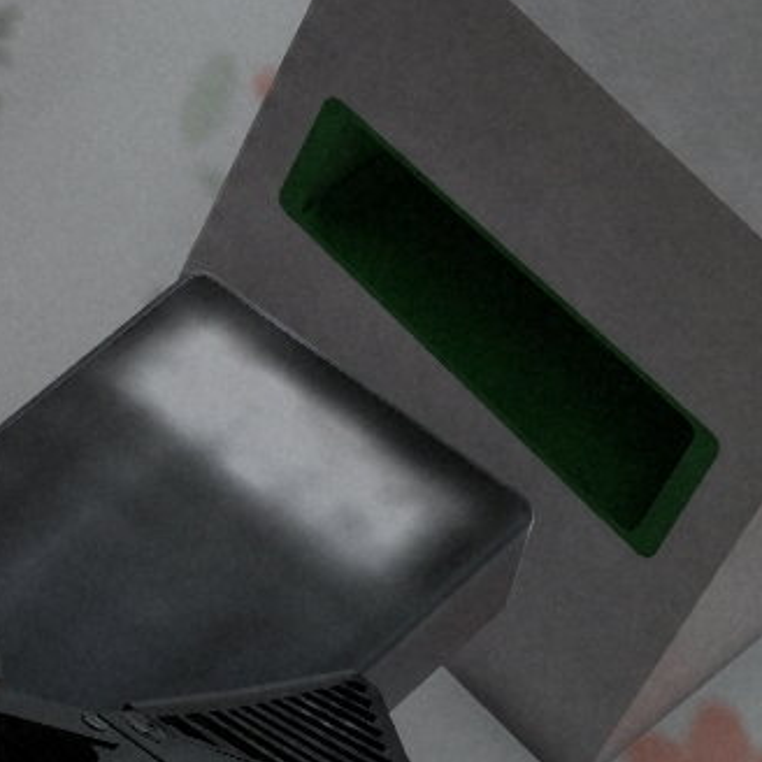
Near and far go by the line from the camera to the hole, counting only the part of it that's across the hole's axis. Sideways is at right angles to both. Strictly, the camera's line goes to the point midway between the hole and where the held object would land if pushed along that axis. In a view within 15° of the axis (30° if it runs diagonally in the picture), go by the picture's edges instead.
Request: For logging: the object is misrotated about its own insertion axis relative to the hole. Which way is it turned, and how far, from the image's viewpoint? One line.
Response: counterclockwise 8 degrees
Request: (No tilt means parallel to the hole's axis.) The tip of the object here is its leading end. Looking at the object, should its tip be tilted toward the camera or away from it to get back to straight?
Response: away
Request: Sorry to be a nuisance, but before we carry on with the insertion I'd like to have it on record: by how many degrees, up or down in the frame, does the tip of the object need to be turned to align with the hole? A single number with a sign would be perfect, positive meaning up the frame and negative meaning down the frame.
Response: -3°
